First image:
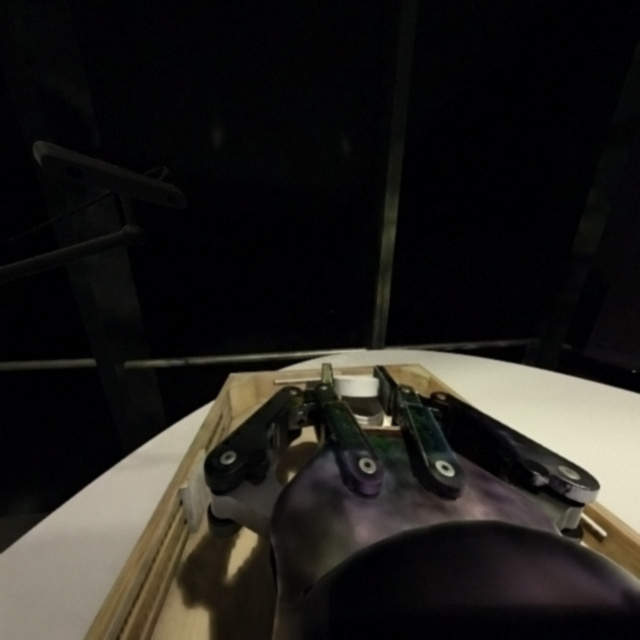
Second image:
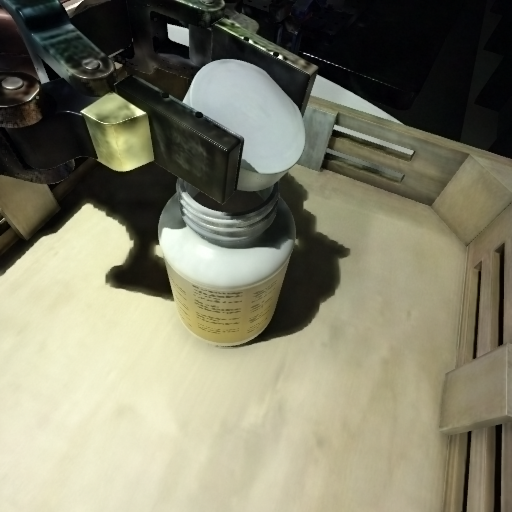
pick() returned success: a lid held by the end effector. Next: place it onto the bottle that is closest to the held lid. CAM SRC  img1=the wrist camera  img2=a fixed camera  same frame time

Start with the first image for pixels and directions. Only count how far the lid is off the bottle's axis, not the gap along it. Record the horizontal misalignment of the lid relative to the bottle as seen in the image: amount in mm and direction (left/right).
7.2 mm left

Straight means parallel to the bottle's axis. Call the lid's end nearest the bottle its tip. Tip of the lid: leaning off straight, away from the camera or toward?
Toward

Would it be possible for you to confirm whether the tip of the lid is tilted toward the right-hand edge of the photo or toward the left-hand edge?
It is tilted toward the right-hand edge.

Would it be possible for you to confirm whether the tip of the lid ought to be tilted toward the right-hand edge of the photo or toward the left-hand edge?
It ought to be tilted toward the left-hand edge.

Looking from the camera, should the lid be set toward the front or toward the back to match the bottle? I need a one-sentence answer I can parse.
It should be set toward the back.

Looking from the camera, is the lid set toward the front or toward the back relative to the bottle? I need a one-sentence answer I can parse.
It is set toward the front.
